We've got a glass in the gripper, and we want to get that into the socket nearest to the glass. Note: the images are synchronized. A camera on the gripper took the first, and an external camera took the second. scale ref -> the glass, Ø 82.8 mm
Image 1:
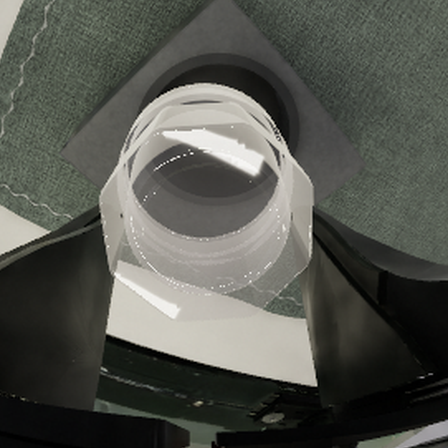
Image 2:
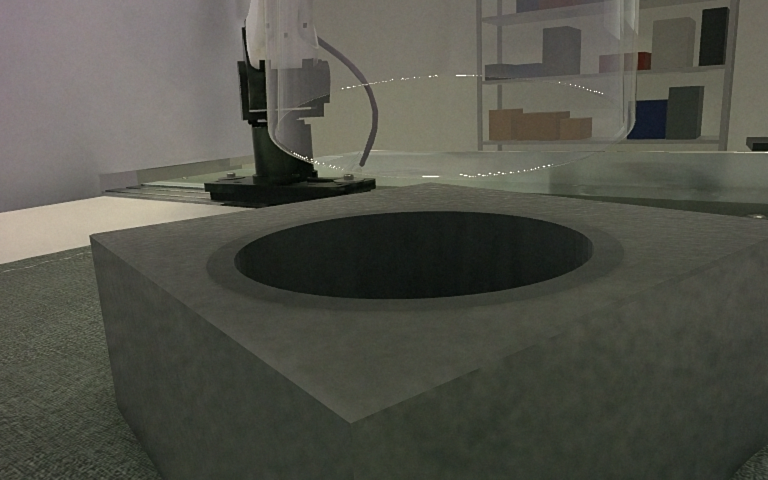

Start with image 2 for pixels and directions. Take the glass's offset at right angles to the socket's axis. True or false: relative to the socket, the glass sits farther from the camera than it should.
True
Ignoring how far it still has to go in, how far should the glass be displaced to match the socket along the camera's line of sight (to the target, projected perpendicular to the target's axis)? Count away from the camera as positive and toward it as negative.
-3.5 mm
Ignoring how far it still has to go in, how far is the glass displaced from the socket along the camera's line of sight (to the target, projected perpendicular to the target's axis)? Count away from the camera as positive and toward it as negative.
+3.5 mm
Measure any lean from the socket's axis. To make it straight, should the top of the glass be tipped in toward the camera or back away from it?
It should be tipped 15 degrees back away from the camera.
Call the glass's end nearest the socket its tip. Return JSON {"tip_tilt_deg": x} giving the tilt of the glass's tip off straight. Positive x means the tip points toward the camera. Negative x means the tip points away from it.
{"tip_tilt_deg": -15}
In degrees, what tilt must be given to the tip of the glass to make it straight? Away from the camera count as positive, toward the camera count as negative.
-15°
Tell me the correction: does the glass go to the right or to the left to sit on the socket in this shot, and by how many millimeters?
To the left, 9.1 millimeters
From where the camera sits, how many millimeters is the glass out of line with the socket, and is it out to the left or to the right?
9.1 mm, to the right
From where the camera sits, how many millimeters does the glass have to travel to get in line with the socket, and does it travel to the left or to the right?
9.1 mm, to the left
